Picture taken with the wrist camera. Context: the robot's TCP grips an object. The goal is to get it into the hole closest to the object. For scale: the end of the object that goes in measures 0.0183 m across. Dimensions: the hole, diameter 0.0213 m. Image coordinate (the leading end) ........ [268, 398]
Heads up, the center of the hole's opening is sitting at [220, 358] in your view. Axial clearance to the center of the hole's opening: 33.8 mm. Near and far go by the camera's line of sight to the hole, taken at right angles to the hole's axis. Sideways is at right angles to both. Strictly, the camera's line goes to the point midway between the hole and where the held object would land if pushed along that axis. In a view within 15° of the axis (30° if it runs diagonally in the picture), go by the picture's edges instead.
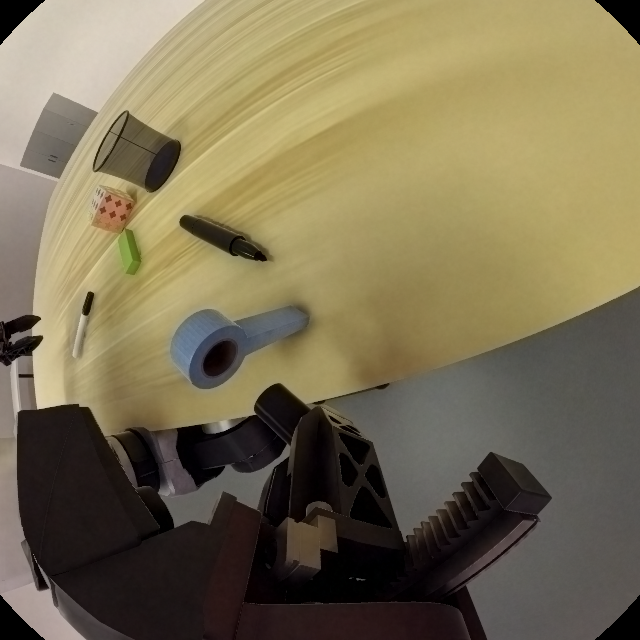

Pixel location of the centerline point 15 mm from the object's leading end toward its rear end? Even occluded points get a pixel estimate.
[291, 419]
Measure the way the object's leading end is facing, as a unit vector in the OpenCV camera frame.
[-0.74, -0.50, 0.45]
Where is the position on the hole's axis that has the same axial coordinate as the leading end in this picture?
[266, 398]
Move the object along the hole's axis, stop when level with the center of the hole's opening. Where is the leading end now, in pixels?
[222, 359]
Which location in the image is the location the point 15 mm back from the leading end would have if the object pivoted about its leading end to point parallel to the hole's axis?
[293, 417]
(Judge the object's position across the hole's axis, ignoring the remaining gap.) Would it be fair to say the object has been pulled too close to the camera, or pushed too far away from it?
pushed
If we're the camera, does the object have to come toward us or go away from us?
toward us
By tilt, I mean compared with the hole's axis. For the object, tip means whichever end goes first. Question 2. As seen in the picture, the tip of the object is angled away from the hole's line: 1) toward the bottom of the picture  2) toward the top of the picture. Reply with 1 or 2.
2
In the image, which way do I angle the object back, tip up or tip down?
Tip down
